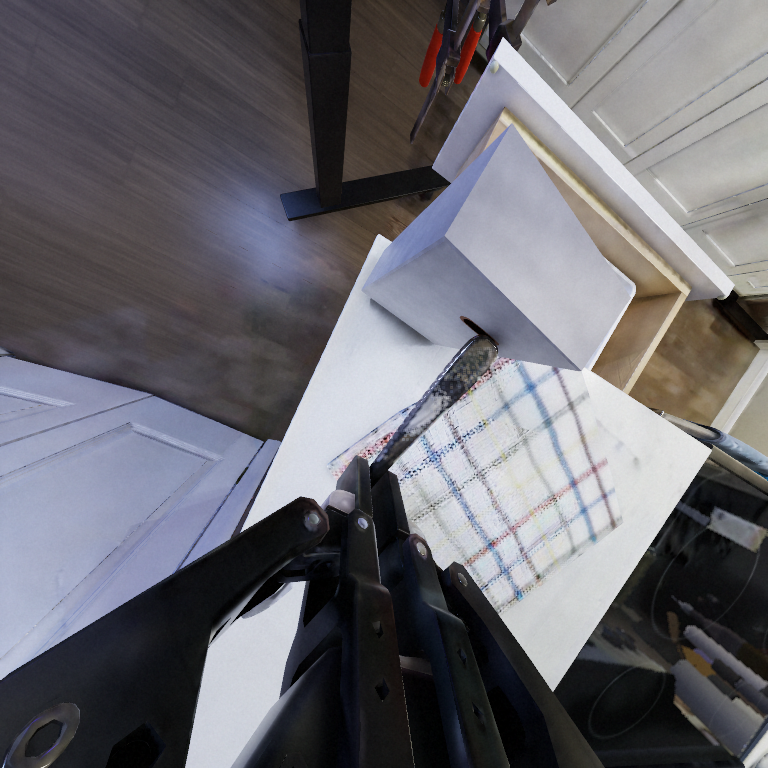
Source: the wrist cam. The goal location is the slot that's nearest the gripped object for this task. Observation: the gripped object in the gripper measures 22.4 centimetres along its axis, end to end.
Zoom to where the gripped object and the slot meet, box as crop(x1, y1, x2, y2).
crop(340, 250, 560, 470)
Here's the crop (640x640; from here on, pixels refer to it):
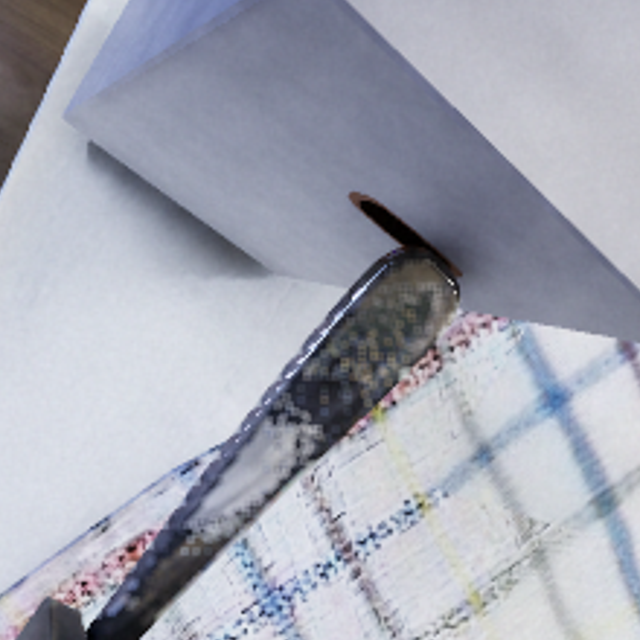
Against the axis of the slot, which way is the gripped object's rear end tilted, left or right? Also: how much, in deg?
10° left
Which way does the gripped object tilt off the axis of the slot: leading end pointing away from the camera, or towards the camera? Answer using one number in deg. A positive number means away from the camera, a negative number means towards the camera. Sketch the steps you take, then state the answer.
If it were straight, the gripped object would be seen about 73° from end-on
It's seen about 77° from end-on
Its rear end leans 77 - 73 = 4° away from the camera, so its leading end points towards the camera
Answer: -4
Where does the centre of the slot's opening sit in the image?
(405, 236)
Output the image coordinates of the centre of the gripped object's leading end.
(442, 262)
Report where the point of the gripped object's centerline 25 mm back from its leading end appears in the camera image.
(337, 379)
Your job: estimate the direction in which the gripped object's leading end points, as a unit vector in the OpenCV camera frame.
[0.63, -0.76, -0.18]
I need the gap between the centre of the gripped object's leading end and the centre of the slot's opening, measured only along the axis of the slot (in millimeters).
0.9
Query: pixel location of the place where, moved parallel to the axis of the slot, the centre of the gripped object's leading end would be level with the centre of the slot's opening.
(446, 257)
